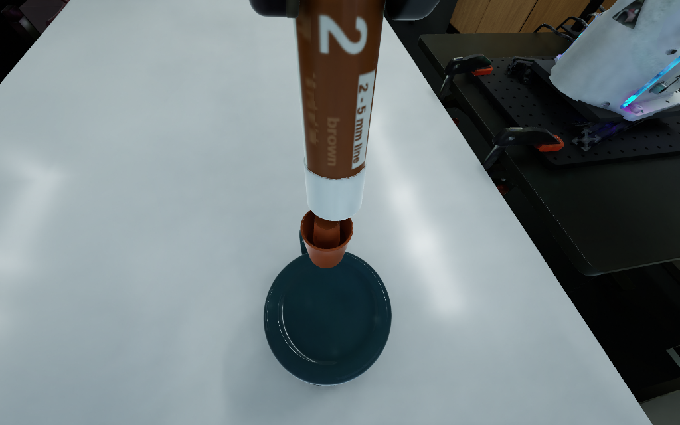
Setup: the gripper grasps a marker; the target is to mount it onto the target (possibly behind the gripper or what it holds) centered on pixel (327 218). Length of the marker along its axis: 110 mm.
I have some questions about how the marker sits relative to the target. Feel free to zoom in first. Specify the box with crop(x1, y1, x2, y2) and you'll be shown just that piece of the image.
crop(270, 120, 400, 250)
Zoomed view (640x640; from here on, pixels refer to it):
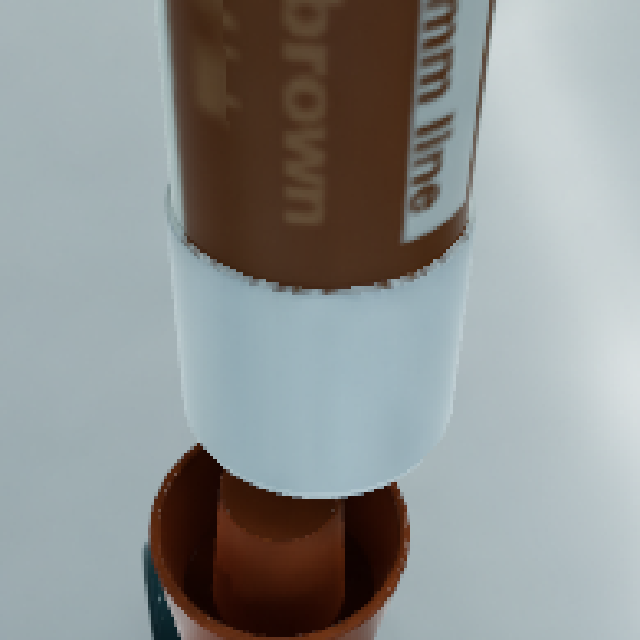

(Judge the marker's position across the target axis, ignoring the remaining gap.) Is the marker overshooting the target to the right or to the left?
right

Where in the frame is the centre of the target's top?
[281, 486]

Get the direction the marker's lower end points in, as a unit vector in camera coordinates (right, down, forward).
[-0.03, 0.68, 0.73]

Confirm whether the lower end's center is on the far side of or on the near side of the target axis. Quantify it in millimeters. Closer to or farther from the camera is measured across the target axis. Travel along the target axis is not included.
far side, 3.7 mm

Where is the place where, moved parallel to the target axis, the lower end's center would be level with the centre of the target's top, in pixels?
[315, 442]

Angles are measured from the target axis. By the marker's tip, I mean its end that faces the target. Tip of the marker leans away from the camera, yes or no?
No

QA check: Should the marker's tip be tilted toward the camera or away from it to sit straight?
The tip should be tilted 11.0° away from the camera.

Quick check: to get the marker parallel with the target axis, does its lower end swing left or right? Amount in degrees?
left, 1.7°

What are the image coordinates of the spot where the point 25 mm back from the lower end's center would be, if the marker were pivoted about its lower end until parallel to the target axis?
[338, 118]

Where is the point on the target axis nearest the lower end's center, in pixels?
[282, 449]

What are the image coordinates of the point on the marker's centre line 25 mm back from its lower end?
[326, 60]

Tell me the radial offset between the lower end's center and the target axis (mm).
4.3 mm
